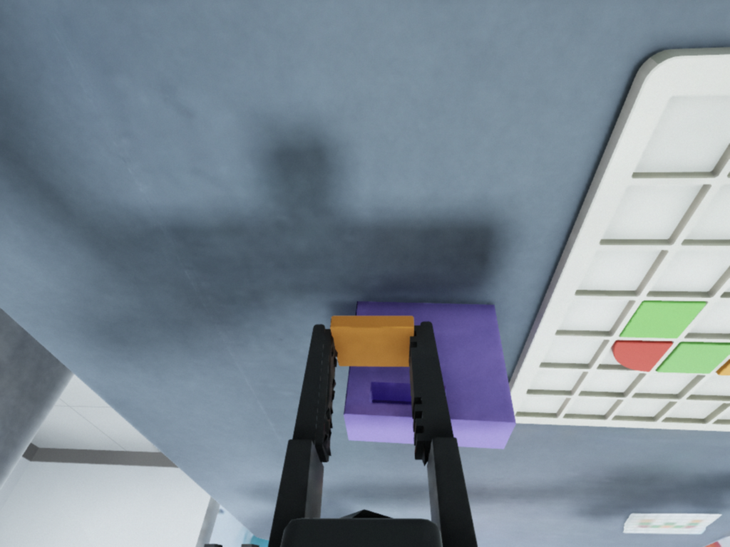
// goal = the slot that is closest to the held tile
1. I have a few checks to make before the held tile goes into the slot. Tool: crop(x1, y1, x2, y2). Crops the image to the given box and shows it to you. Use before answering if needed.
crop(220, 260, 500, 540)
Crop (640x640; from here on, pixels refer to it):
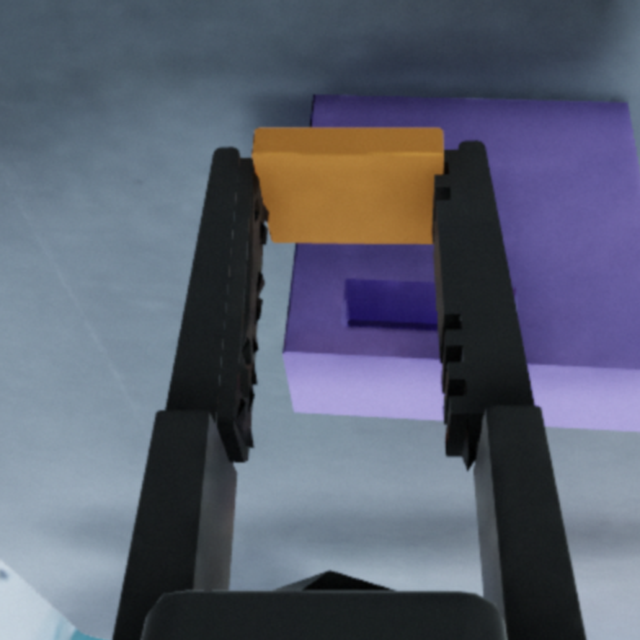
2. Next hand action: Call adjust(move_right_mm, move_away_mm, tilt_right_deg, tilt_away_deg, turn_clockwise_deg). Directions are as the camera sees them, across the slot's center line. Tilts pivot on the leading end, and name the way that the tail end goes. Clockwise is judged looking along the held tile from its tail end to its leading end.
adjust(12.3, 1.2, 0, 4, 2)
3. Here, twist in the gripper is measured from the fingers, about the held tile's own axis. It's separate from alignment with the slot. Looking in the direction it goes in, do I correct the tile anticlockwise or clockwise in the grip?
anticlockwise
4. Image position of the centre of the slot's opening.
[429, 305]
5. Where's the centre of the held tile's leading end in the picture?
[354, 231]
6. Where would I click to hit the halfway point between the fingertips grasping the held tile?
[350, 179]
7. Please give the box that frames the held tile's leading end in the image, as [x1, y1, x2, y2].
[271, 218, 438, 245]
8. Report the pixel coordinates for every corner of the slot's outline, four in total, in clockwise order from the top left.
[343, 278], [516, 286], [519, 334], [340, 326]
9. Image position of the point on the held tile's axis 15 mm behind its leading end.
[350, 182]
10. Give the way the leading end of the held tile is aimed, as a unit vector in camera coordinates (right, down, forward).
[0.06, 0.64, 0.77]
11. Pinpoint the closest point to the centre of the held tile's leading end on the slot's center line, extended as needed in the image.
[432, 225]
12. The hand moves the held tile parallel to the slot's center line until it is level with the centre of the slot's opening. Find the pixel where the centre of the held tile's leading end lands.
[359, 311]
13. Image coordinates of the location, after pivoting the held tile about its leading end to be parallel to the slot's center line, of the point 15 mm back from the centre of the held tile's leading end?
[351, 175]
